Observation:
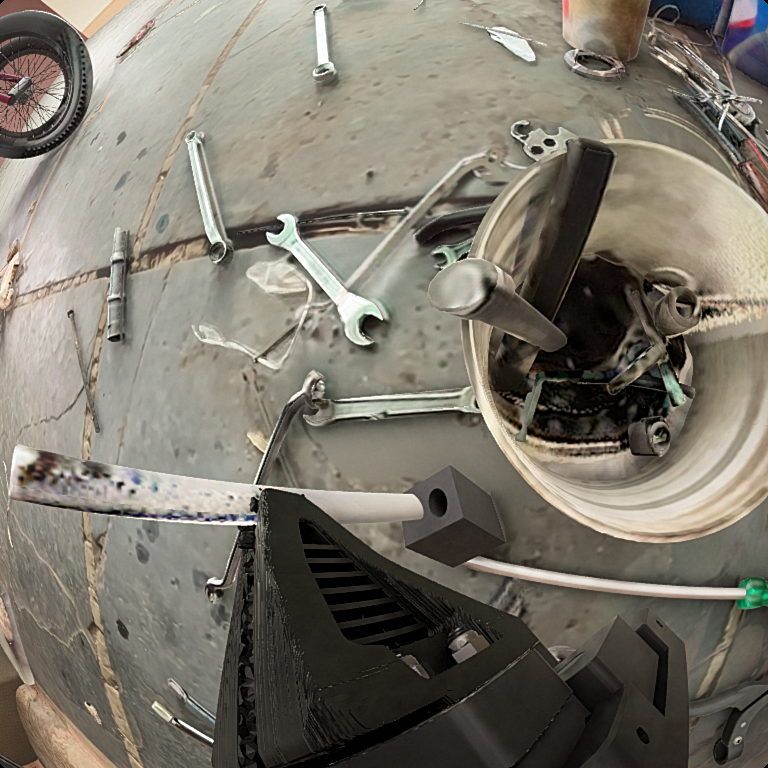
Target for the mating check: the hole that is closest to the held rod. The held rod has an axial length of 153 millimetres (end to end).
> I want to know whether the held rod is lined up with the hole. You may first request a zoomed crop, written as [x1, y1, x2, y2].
[320, 420, 480, 580]
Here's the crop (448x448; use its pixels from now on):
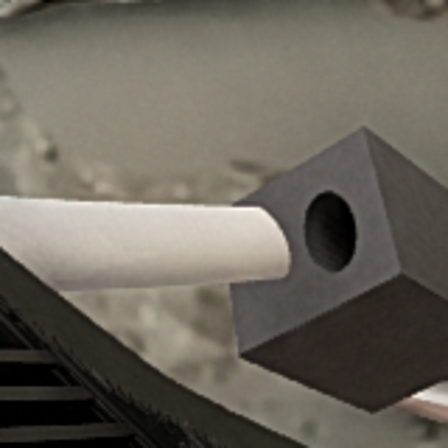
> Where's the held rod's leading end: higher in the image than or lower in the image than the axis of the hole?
Lower
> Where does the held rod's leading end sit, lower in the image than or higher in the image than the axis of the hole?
Lower
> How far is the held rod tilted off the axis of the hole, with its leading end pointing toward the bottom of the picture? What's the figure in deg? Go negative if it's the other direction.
-16.1
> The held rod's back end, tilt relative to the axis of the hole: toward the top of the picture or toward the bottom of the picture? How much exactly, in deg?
Down, 16.1°
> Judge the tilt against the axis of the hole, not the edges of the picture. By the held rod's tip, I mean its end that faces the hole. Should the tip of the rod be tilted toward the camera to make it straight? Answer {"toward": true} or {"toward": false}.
{"toward": true}
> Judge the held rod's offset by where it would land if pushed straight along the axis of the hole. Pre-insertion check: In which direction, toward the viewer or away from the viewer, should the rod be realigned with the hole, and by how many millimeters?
Away from the viewer, 2.5 mm
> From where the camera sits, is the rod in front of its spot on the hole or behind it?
in front
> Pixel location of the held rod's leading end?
(269, 242)
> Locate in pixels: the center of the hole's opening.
(329, 231)
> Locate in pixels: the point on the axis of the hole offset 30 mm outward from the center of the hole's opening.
(220, 162)
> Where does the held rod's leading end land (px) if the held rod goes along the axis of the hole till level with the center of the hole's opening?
(318, 269)
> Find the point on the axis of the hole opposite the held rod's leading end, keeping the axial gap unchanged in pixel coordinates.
(282, 201)
